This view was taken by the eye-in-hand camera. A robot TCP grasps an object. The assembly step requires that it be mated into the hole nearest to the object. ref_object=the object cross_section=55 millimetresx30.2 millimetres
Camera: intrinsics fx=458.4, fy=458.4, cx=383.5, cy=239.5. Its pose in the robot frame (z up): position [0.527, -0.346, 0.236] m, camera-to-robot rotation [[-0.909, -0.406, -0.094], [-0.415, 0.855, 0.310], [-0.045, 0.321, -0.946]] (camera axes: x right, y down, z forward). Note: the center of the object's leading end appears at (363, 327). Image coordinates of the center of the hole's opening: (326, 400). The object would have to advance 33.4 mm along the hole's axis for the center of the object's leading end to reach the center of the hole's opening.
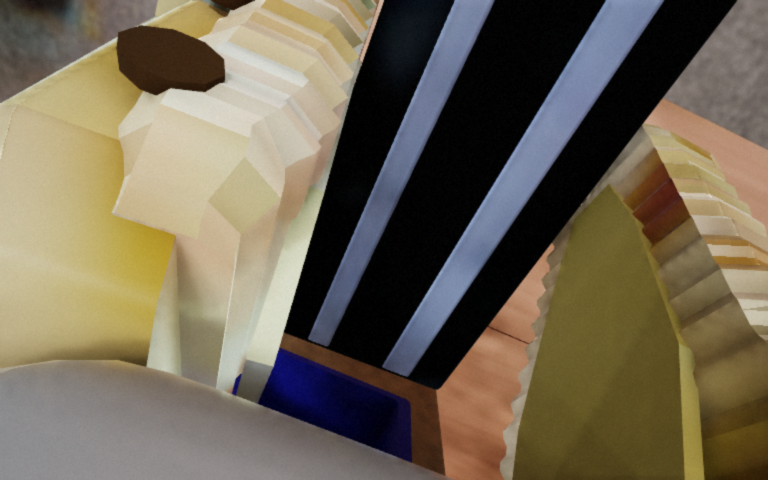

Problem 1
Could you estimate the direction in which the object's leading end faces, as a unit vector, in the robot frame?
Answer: [-0.02, 0.96, -0.27]

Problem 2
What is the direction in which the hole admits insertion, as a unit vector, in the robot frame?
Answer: [0.00, 1.00, 0.00]

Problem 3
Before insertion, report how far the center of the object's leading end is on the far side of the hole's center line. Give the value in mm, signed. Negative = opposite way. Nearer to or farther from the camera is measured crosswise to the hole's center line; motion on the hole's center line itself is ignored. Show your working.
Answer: Leading end at (363, 327), hole at (326, 400)
Gap along the axis ≈ 33.4 mm
Pushed straight in, it lands at (324, 403)
Its miss has a component of 3.7 px toward the camera
Scale that way ≈ 1.9 px/mm
Offset = 3.7 / 1.9 = 1.9 mm
=> -1.9

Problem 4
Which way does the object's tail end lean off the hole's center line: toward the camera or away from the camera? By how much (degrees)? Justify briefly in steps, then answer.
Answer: If it were straight, the object would be seen about 61° from end-on
It's seen about 45° from end-on
Its tail end leans 61 - 45 = 16° toward the camera, so its leading end points away from the camera
=> Toward, 16 degrees
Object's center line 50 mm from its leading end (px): (427, 206)
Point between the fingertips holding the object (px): (486, 86)
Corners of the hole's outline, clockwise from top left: (264, 346), (398, 400), (397, 462), (236, 399)
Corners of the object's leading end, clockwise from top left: (297, 268), (441, 325), (438, 393), (267, 329)
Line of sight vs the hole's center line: 52 degrees
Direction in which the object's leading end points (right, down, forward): [-0.36, 0.75, 0.56]
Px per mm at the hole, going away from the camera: 1.9
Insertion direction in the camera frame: [-0.41, 0.86, 0.31]
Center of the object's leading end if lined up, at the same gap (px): (364, 324)
